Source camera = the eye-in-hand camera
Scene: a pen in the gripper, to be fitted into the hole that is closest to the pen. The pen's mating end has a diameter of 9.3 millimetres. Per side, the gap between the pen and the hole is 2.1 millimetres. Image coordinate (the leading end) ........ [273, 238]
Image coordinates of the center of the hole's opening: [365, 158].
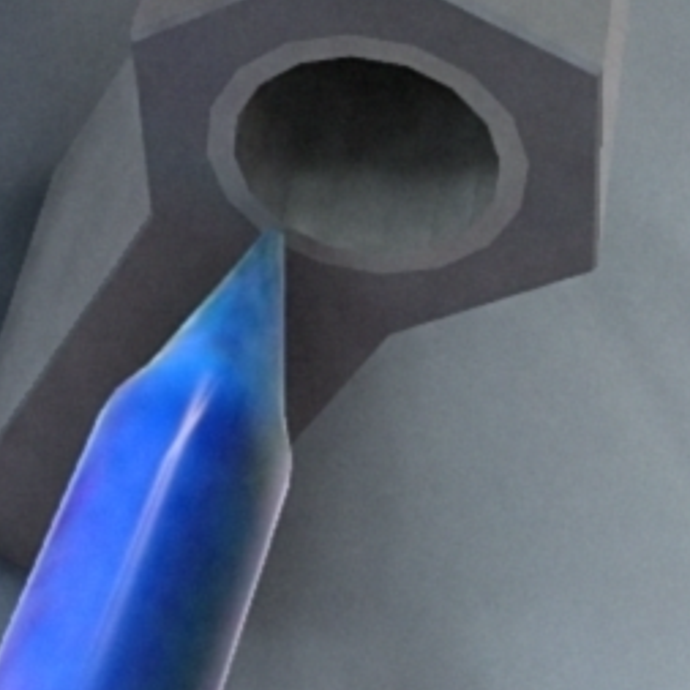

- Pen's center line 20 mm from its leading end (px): [186, 478]
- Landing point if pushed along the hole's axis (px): [277, 222]
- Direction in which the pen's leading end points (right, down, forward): [0.24, -0.48, 0.84]

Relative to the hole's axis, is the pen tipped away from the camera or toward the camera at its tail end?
Toward
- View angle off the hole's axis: 44.1°

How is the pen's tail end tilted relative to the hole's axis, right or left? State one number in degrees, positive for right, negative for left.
-3.6

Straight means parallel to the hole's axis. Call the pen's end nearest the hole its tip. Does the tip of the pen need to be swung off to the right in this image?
No.

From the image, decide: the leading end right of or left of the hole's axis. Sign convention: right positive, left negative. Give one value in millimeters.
-3.7

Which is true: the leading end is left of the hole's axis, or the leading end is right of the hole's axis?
Left

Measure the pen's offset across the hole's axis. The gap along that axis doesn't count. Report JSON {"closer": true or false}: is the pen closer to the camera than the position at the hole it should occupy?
{"closer": false}
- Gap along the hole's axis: 1.2 mm
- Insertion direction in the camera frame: [0.20, -0.64, 0.74]
